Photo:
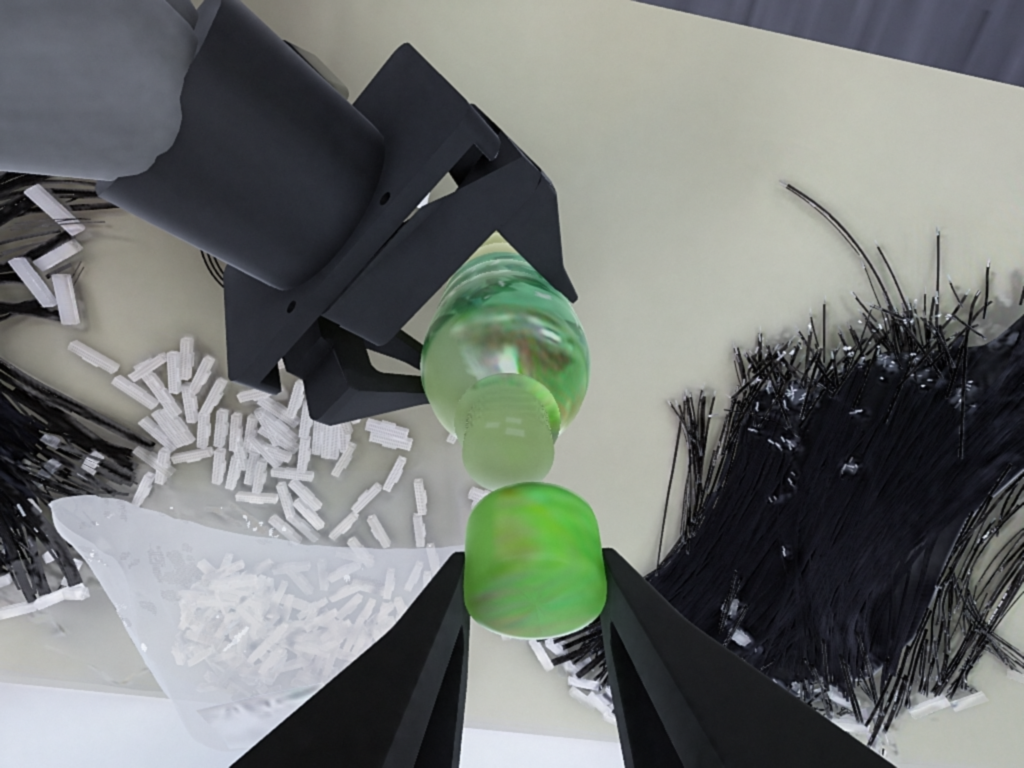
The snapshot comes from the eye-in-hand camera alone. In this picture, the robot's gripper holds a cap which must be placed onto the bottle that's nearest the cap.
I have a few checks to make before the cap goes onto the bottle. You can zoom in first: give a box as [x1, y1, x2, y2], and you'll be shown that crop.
[360, 350, 630, 620]
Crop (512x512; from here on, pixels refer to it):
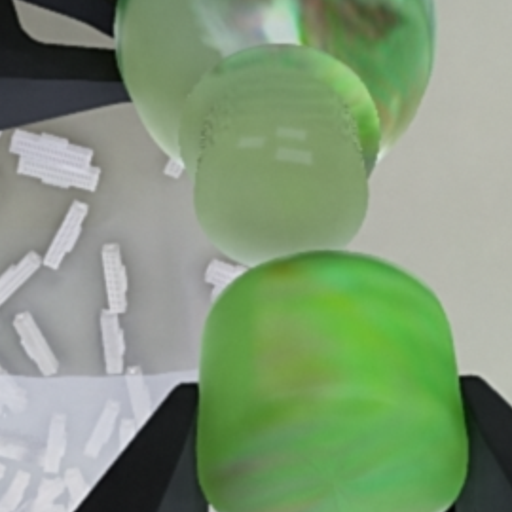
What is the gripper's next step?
Tilt the cap's tail end 11 degrees closer to the camera, pivoting on its leading end. Move the cap 5.0 mm left and 7.3 mm closer to the camera. Then guide it straight on.
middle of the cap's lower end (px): [325, 335]
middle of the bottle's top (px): [281, 199]
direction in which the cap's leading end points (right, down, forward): [-0.01, -0.57, 0.82]
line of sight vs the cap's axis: 51 degrees
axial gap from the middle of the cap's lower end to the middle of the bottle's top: 20.0 mm
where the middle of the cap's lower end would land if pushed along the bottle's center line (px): [318, 242]
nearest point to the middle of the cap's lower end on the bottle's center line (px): [282, 287]
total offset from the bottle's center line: 8.8 mm
